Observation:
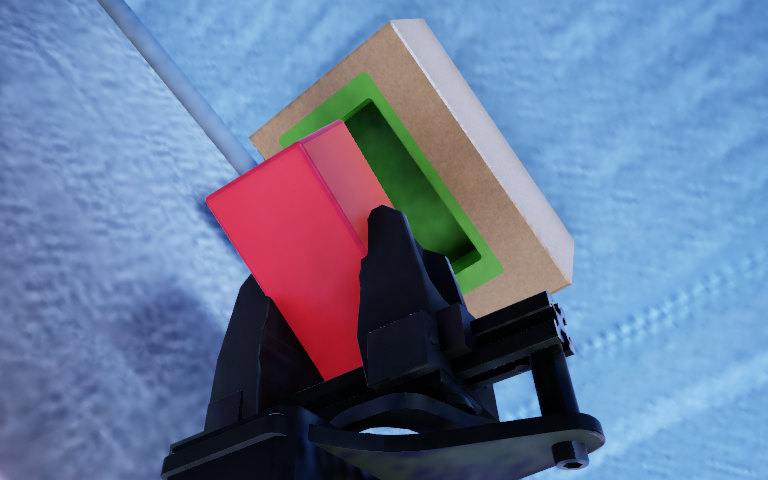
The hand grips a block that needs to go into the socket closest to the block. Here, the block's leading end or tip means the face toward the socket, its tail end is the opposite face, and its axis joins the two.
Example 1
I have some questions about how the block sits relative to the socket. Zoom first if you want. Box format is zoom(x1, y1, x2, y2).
zoom(240, 0, 600, 360)
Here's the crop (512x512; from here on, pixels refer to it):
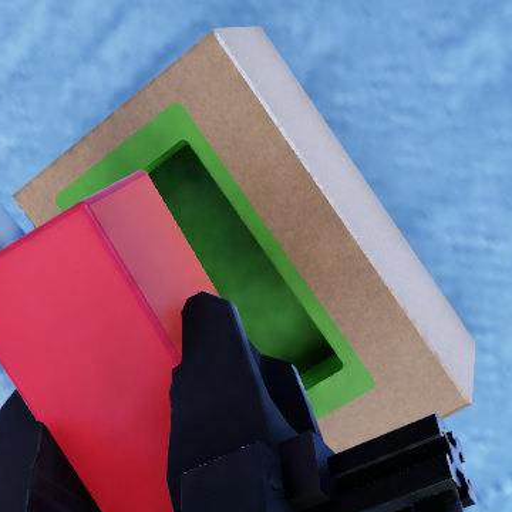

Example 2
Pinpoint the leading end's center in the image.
(164, 339)

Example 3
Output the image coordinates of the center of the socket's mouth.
(212, 290)

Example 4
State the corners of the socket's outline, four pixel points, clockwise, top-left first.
(82, 216), (184, 137), (345, 367), (237, 430)

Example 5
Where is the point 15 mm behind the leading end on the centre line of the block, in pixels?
(138, 367)

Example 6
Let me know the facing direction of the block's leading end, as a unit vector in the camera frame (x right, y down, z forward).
[0.27, -0.34, 0.90]

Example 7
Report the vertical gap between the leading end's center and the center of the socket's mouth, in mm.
30

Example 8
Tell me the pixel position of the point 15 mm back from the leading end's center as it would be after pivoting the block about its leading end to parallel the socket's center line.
(137, 365)

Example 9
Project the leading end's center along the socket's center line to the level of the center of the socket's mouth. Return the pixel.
(206, 296)

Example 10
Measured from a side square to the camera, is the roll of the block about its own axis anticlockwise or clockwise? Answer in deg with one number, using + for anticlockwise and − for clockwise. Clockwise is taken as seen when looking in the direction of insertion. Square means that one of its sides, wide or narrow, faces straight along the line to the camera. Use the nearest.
-18.4

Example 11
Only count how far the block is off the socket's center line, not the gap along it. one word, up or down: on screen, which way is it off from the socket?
down

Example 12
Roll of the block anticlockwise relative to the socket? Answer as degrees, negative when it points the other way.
-5.8

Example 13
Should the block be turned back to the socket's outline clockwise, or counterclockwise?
counterclockwise

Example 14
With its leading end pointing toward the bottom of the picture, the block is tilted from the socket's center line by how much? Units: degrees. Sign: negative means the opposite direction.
-1.2

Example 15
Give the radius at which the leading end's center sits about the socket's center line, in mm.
2
